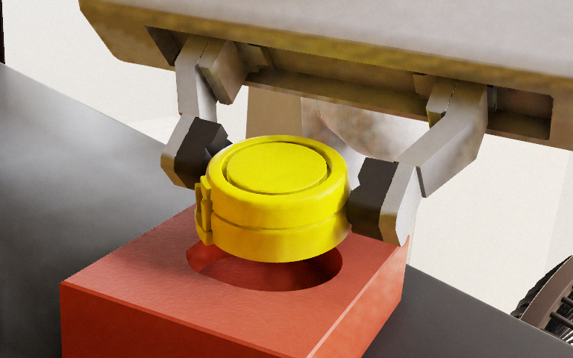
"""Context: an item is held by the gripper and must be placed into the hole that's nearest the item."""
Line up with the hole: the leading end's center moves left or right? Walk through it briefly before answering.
Leading end at [274, 219], hole at [264, 255]
Gap along the axis ≈ 12.0 mm
Pushed straight in, it lands at [271, 256]
Its miss has a component of 6.8 px right
Scale that way ≈ 3.32 px/mm
Offset = 6.8 / 3.32 = 2.0 mm
So: left

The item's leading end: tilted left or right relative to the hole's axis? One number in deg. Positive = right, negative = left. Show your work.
Leading end at [274, 219]
10 mm back along its center line: [273, 190]
If it were straight, that would be at [276, 188]
The difference has a component of 2.8 px left
At about 3.45 px/mm, that's 2.8 / 3.45 = 0.8 mm
Its tail end leans asin(0.8 / 10) = 5° that way, so its leading end points right
So: 5

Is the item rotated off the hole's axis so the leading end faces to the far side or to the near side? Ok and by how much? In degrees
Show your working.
Leading end at [274, 219]
10 mm back along its center line: [273, 190]
If it were straight, that would be at [276, 188]
The difference has a component of 2.2 px to the near side
At about 1.25 px/mm, that's 2.2 / 1.25 = 1.8 mm
Its tail end leans asin(1.8 / 10) = 10° that way, so its leading end points to the far side
So: far side, 10°
